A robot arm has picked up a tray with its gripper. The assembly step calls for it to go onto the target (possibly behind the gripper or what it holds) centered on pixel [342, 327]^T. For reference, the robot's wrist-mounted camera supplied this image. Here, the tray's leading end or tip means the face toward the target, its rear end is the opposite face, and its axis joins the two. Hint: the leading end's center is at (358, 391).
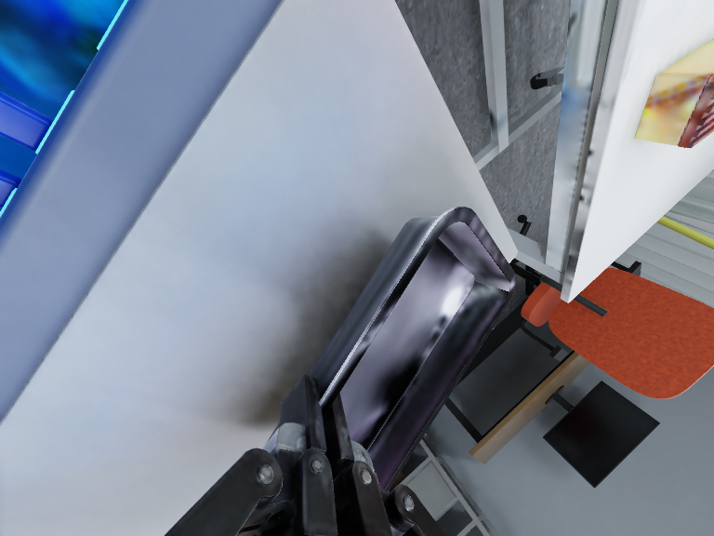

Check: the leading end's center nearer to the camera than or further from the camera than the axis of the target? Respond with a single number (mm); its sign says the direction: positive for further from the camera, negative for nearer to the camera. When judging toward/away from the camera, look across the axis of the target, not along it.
13.3
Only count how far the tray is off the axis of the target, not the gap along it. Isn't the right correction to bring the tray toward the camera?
Yes
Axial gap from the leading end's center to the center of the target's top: 38.2 mm
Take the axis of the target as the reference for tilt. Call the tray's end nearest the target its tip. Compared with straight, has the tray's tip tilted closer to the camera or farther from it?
Farther from the camera.
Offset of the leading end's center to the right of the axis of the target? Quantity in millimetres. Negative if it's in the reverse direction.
-14.8
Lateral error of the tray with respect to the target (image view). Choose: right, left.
Left
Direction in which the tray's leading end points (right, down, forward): [-0.58, -0.38, 0.72]
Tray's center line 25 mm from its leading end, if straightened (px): (380, 426)
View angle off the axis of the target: 53 degrees
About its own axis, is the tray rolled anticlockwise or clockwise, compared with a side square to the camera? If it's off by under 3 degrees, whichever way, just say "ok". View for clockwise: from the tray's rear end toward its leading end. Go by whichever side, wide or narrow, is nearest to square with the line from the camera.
Anticlockwise
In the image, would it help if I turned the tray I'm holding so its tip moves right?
Yes
